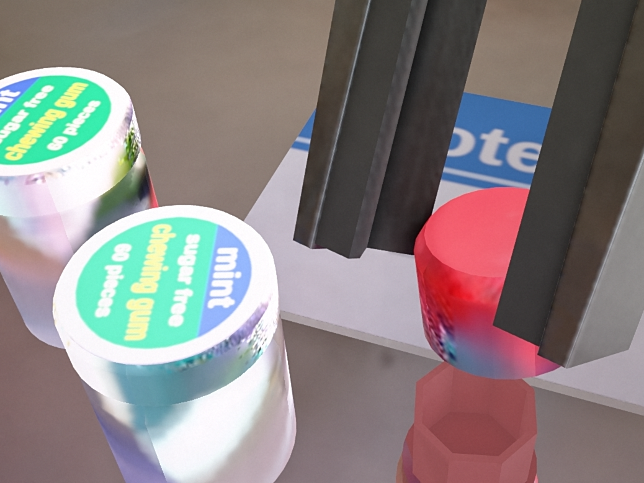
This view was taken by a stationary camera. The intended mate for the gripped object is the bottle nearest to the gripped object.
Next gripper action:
Tilt the gripped object's tail end 8 degrees to the right and 9 degrees nearer to the camera, pivoting on its leading end. Move the gripped object 3.5 mm to the left and 6.2 mm nearer to the camera. Then push it straight on.
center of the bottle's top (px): [475, 406]
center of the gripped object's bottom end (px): [506, 320]
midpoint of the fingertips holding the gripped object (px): [453, 283]
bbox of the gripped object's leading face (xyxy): [424, 268, 592, 381]
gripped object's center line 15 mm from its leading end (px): [502, 250]
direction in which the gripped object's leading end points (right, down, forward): [0.12, 0.84, 0.52]
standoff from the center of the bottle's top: 18.5 mm
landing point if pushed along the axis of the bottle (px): [497, 381]
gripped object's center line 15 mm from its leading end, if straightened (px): [514, 261]
